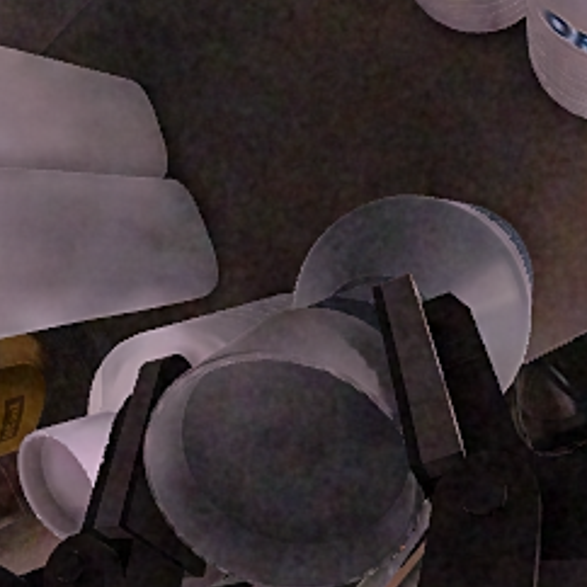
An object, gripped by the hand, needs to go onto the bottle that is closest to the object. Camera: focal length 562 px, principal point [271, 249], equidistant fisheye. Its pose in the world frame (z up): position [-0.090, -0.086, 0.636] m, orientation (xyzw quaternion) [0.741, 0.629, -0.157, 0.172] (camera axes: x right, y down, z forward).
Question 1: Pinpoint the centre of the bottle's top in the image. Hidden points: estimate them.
[343, 367]
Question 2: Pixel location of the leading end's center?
[315, 399]
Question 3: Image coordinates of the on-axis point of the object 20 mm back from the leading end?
[294, 447]
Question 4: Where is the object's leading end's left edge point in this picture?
[223, 393]
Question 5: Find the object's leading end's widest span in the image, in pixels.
191 px
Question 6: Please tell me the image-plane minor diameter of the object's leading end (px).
171 px
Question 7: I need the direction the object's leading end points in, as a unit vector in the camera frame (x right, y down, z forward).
[0.24, -0.15, 0.96]
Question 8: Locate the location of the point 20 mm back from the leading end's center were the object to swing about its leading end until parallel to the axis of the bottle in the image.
[269, 433]
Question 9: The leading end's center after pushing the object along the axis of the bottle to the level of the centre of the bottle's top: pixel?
[353, 369]
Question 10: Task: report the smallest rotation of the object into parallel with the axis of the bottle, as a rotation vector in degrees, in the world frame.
[11, -7, 0]
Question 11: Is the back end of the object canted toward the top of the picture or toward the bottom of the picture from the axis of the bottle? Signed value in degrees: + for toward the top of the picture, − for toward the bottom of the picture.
-5
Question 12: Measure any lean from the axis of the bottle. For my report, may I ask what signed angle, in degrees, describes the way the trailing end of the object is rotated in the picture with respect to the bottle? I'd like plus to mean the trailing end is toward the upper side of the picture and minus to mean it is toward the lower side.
-5°
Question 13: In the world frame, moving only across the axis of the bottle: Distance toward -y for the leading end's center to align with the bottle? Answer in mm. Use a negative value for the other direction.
2
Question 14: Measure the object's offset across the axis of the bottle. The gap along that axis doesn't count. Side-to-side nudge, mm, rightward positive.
-3 mm
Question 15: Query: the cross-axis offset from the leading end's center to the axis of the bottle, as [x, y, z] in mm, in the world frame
[-0.7, -2.5, 0.0]
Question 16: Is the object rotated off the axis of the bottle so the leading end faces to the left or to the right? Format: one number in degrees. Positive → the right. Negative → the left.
-12
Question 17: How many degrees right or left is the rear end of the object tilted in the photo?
12° right.
